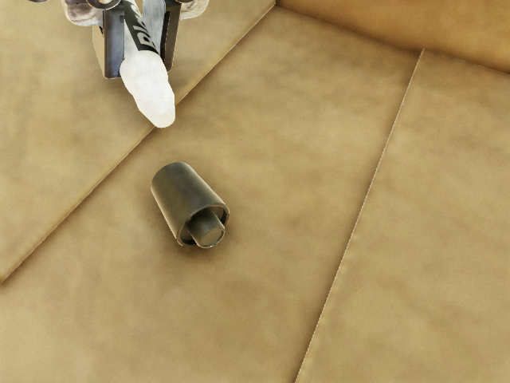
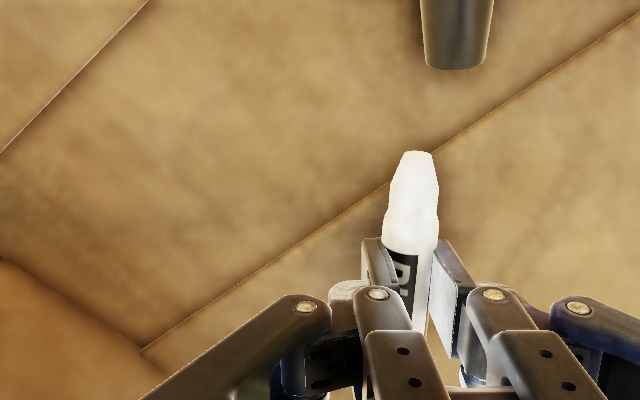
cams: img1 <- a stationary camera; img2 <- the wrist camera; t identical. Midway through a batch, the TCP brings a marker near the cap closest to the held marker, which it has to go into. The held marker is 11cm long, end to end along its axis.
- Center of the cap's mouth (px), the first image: [171, 179]
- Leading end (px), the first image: [164, 120]
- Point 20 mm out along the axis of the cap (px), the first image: [145, 143]
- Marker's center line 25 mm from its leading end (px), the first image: [144, 73]
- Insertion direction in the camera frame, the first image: [0.55, 0.66, -0.52]
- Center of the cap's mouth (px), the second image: [454, 60]
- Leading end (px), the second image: [417, 154]
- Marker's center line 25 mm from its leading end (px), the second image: [410, 231]
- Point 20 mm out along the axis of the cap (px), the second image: [452, 128]
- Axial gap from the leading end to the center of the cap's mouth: 26.1 mm
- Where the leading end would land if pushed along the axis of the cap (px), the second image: [416, 67]
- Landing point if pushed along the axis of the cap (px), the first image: [199, 165]

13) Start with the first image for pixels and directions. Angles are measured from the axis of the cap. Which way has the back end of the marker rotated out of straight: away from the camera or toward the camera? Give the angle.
Toward the camera, 4.8°

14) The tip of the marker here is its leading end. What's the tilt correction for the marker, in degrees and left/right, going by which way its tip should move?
10.7° right

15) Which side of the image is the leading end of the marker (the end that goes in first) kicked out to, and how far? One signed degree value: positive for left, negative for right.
10.7°

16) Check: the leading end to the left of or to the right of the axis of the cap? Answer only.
Right

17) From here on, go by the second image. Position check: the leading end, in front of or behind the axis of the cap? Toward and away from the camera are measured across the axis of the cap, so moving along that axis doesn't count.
In front

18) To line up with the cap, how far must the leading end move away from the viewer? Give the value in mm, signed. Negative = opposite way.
4.5
